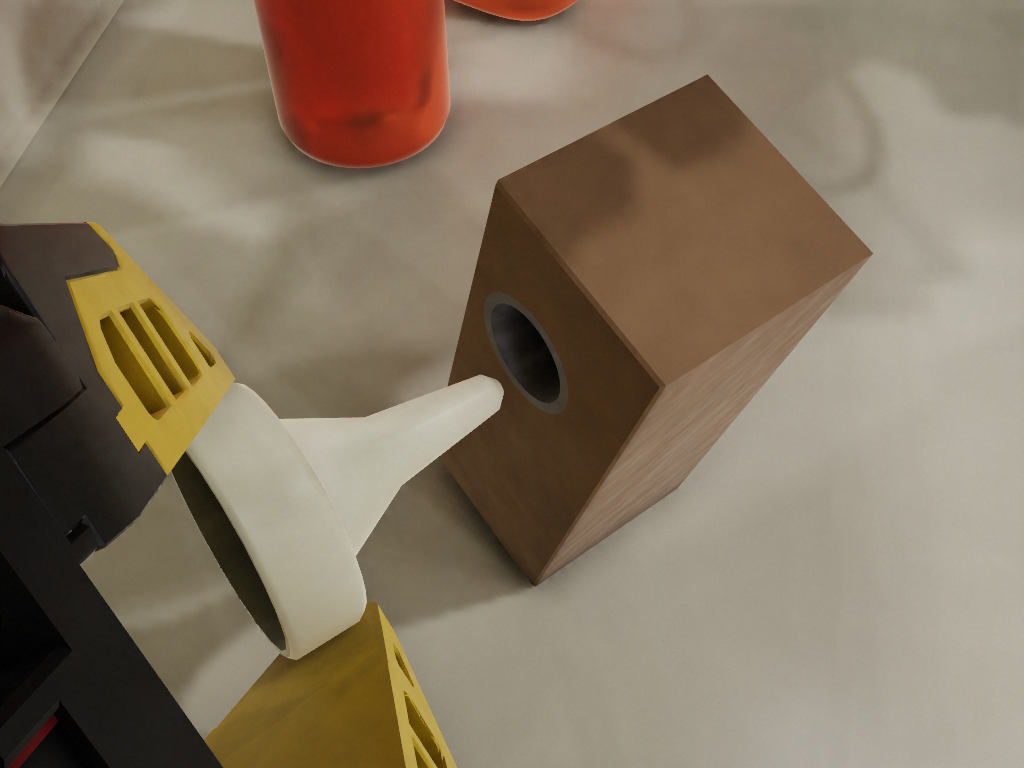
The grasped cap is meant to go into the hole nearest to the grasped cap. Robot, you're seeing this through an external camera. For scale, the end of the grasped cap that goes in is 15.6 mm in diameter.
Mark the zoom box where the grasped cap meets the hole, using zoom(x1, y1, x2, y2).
zoom(210, 130, 670, 590)
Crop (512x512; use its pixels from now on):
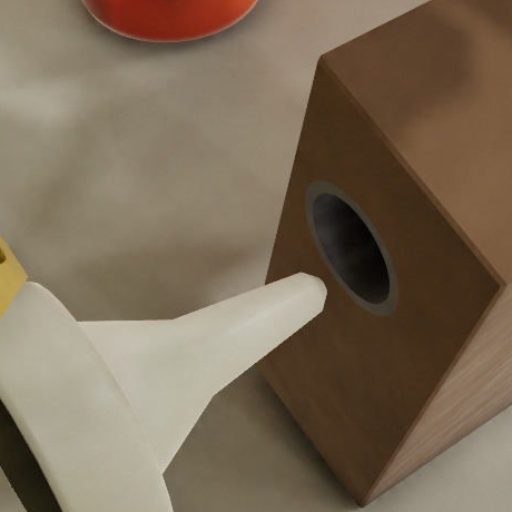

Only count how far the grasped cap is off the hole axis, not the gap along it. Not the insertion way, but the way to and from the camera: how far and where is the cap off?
3.0 mm too close to the camera

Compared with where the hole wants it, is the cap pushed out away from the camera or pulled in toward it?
Pulled in

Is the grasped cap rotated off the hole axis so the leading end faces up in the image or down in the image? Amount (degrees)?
1° down

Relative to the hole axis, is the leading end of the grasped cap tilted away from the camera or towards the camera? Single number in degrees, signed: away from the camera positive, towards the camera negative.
1

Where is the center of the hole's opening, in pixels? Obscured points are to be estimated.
(350, 249)

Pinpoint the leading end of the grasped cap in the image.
(320, 286)

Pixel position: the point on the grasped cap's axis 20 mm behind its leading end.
(204, 351)

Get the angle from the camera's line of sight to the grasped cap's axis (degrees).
67

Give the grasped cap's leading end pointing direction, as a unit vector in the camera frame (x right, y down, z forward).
[0.80, -0.45, 0.40]

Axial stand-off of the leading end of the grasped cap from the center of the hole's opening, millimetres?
8.3 mm

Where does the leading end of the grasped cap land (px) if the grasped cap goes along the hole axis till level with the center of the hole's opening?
(365, 259)

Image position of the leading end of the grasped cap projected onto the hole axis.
(305, 275)
